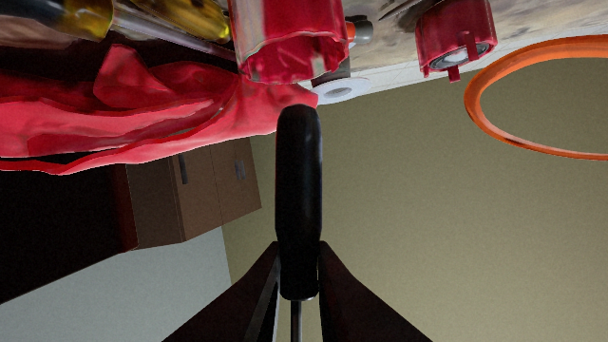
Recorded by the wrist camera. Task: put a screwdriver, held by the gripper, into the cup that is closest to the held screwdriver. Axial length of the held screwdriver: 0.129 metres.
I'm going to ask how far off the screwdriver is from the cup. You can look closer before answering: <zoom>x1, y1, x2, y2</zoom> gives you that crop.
<zoom>100, 0, 410, 310</zoom>
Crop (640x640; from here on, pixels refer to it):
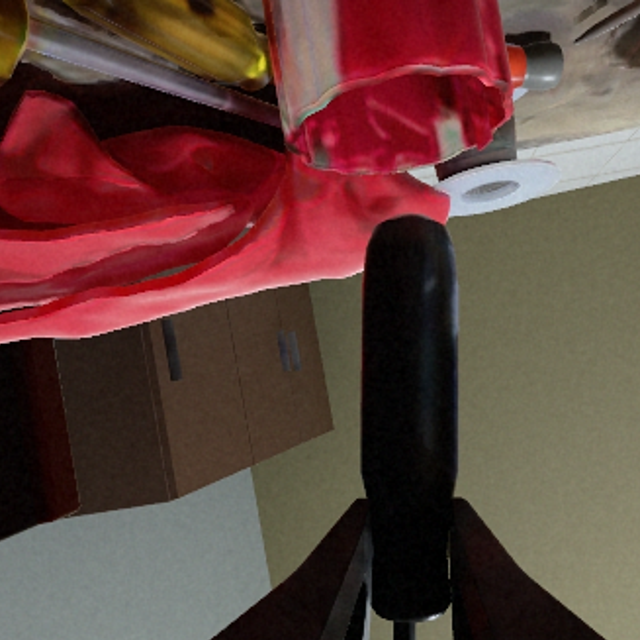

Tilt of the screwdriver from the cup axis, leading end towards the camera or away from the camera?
Away

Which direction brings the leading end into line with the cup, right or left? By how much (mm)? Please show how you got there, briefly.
Leading end at (410, 220), cup at (402, 131)
Gap along the axis ≈ 20.0 mm
Pushed straight in, it lands at (394, 131)
Its miss has a component of 8.3 px left
Scale that way ≈ 4.54 px/mm
Offset = 8.3 / 4.54 = 1.8 mm
Final answer: Right, 1.8 mm

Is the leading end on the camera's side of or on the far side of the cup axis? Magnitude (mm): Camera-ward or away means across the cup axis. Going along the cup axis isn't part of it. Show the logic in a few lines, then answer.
Leading end at (410, 220), cup at (402, 131)
Gap along the axis ≈ 20.0 mm
Pushed straight in, it lands at (394, 131)
Its miss has a component of 0.8 px towards the camera
Scale that way ≈ 1.95 px/mm
Offset = 0.8 / 1.95 = 0.4 mm
Final answer: Camera's side, 0.4 mm

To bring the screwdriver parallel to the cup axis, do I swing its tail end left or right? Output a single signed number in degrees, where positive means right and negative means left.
10

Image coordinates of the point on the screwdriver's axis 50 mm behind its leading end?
(410, 453)

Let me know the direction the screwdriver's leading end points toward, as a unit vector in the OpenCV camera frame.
[0.00, -0.99, 0.12]

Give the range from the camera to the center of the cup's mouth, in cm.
13.1 cm

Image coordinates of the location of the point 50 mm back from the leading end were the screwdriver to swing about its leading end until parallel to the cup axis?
(452, 447)
